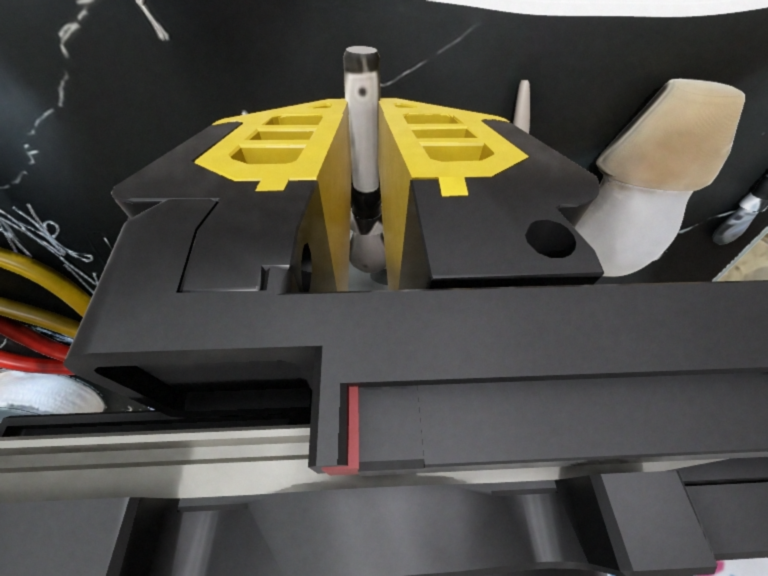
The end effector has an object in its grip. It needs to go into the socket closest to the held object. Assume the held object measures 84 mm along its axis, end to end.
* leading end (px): (369, 270)
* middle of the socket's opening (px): (390, 277)
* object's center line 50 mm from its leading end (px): (367, 172)
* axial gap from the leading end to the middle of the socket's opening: 7.9 mm
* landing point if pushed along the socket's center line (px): (369, 281)

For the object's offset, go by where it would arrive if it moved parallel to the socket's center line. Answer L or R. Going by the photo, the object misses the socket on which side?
L

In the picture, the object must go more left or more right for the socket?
More right

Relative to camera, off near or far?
Near

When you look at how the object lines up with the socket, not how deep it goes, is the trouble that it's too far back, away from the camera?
No

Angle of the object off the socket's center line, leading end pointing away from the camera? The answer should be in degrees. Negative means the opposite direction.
1

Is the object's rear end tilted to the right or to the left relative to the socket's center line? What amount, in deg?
0 deg
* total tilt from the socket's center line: 1 deg
